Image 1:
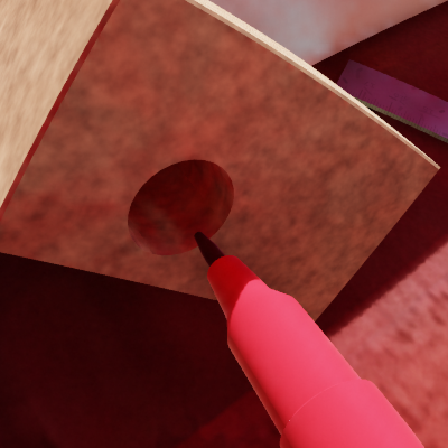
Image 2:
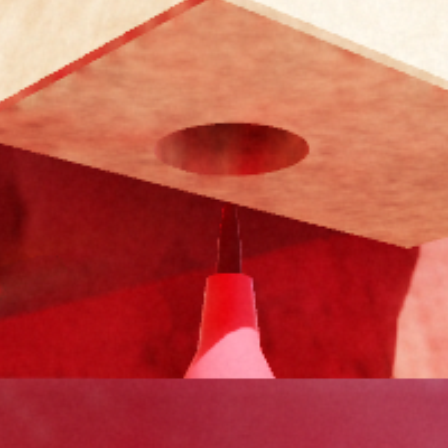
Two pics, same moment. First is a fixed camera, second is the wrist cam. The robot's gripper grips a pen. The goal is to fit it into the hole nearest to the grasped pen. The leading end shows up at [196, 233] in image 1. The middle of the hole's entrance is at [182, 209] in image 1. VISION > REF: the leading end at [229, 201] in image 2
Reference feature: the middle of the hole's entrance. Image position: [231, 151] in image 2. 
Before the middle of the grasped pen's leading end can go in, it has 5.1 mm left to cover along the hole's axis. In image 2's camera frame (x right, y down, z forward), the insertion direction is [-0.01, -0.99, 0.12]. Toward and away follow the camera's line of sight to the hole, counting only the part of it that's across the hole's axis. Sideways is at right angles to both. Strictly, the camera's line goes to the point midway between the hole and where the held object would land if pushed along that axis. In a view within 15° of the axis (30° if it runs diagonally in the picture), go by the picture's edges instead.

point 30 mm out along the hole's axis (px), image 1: [300, 377]
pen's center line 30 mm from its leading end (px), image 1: [322, 408]
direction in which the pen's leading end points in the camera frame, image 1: [-0.36, -0.67, 0.65]
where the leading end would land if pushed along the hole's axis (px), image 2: [228, 151]
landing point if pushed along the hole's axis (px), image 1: [180, 210]
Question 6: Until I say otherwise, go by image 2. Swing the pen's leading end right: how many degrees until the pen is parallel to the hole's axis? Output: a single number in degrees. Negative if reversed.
-1
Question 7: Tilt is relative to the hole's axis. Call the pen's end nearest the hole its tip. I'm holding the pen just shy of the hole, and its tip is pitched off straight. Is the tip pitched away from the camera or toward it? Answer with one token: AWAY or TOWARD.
AWAY
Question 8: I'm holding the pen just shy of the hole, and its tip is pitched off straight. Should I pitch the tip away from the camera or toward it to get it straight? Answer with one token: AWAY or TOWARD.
TOWARD
